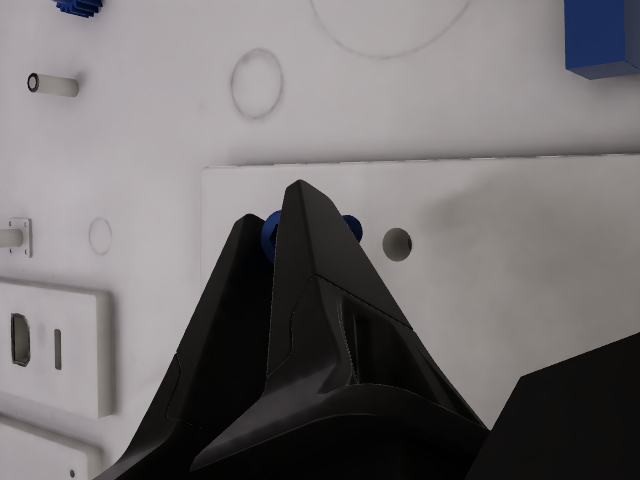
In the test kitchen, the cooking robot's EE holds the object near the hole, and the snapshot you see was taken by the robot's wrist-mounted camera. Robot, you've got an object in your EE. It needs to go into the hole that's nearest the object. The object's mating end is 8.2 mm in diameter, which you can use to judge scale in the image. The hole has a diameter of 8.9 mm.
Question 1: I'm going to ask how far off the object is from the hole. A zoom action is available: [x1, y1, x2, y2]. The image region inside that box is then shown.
[290, 150, 430, 290]
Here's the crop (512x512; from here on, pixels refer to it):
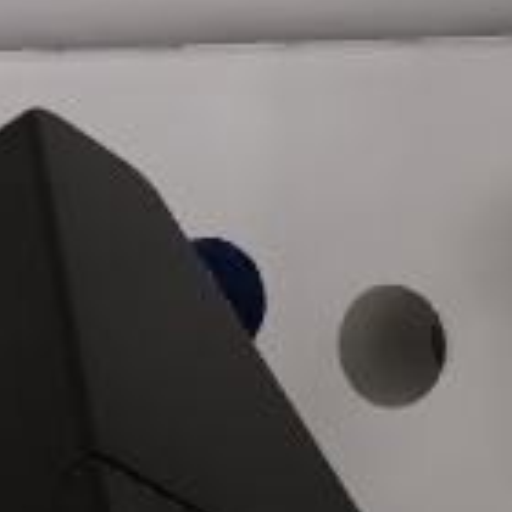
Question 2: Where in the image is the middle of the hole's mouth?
(390, 346)
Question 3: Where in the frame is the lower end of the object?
(213, 297)
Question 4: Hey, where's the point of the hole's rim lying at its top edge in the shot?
(385, 285)
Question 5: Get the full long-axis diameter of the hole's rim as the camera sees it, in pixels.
122 px
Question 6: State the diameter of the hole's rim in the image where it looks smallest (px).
105 px
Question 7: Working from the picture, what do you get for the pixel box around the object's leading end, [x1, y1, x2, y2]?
[161, 237, 267, 358]
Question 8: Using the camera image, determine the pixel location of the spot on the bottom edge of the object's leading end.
(219, 358)
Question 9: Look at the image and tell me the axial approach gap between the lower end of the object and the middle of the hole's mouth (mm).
22 mm
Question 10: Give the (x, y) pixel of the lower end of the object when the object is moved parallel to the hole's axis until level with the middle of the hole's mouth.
(381, 286)
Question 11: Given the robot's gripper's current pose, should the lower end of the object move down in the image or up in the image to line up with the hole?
Down
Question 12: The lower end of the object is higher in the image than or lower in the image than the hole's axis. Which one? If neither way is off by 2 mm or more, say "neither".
Higher
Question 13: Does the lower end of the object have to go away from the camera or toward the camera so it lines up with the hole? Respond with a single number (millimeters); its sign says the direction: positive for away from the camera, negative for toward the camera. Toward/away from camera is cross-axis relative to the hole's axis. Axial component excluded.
0
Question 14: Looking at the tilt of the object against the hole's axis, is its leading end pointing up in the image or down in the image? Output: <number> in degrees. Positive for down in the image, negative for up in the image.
-2
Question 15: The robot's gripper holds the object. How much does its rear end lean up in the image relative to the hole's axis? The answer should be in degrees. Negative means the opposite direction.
-2
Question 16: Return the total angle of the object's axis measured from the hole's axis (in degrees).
5°
